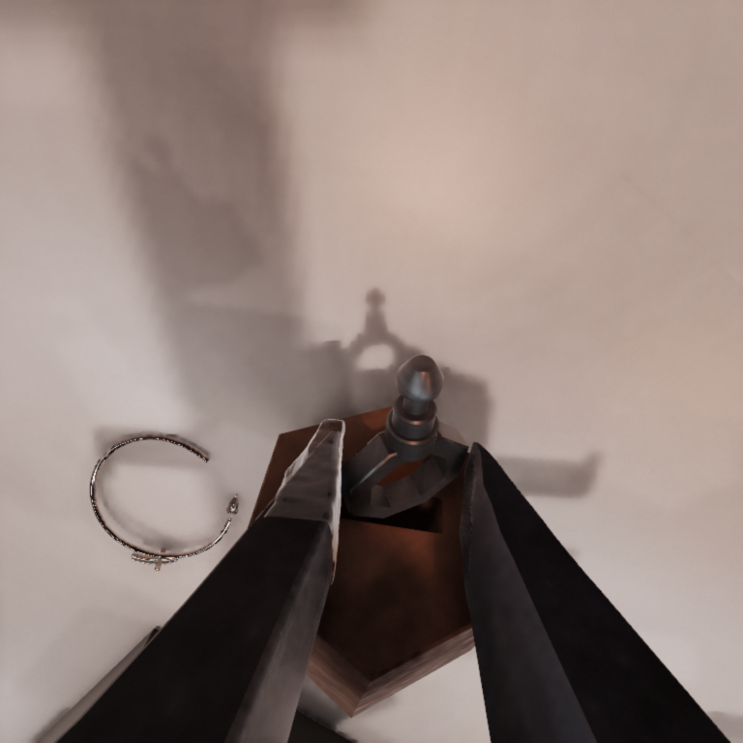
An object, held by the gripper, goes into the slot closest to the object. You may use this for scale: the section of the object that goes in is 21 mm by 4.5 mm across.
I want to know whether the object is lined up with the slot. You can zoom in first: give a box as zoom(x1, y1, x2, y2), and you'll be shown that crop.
zoom(170, 260, 560, 650)
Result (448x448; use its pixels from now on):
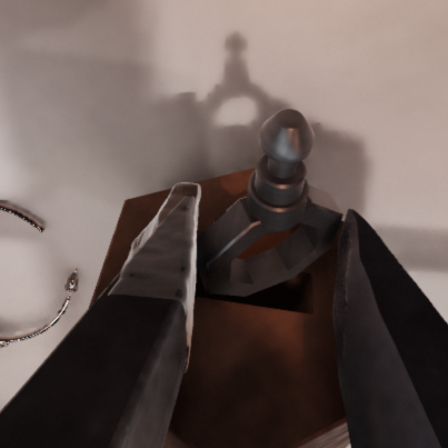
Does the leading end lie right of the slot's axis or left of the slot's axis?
Right
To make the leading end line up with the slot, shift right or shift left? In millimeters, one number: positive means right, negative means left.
-2.5
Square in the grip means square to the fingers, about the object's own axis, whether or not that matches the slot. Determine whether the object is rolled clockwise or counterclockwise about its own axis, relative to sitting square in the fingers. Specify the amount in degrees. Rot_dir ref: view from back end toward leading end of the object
26.3° counterclockwise
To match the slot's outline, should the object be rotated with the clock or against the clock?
with
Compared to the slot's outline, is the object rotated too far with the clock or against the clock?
against
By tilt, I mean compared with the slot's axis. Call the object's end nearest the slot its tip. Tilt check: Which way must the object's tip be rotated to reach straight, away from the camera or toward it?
The tip must be rotated 6.6° toward the camera.
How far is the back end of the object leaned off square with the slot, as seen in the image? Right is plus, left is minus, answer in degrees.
-4.2°
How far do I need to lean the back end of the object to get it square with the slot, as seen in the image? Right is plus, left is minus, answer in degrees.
4.2°
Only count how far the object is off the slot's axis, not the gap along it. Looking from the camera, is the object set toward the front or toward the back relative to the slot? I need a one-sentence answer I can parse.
It is set toward the front.
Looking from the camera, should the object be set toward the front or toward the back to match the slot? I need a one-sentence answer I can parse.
It should be set toward the back.
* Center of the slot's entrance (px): [245, 283]
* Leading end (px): [263, 275]
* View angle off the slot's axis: 31.8°
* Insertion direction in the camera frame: [-0.13, 0.74, 0.66]
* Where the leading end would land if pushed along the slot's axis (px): [255, 299]
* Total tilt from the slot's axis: 7.8°
